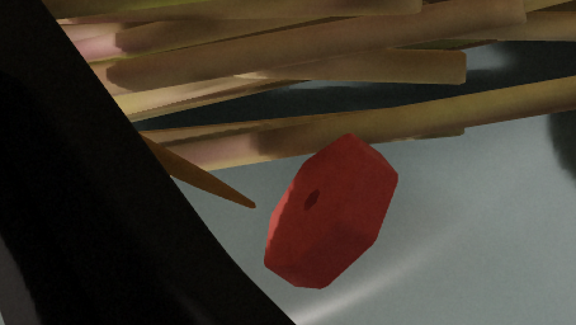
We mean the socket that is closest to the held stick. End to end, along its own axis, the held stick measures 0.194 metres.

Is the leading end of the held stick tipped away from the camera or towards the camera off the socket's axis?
Away
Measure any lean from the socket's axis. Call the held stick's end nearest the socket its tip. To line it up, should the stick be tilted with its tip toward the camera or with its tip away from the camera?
Tilt it 6° with its tip toward the camera.
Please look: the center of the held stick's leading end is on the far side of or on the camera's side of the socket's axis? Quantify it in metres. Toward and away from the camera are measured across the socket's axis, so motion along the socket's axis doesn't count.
Far side, 0.0029 m
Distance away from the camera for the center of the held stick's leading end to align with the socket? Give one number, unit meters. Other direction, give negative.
-0.0029
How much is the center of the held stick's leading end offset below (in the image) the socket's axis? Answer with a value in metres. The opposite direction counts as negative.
0.0035
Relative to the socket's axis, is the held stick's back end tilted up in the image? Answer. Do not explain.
No
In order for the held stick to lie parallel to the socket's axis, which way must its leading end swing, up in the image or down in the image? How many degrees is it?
Down, 6°
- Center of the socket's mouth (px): (311, 199)
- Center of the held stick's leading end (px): (256, 207)
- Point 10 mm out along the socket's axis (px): (227, 141)
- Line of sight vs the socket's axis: 68°
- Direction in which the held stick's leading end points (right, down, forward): [0.83, 0.44, 0.34]
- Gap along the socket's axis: 0.0030 m
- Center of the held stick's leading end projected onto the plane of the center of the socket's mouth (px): (280, 224)
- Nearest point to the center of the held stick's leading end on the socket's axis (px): (286, 182)
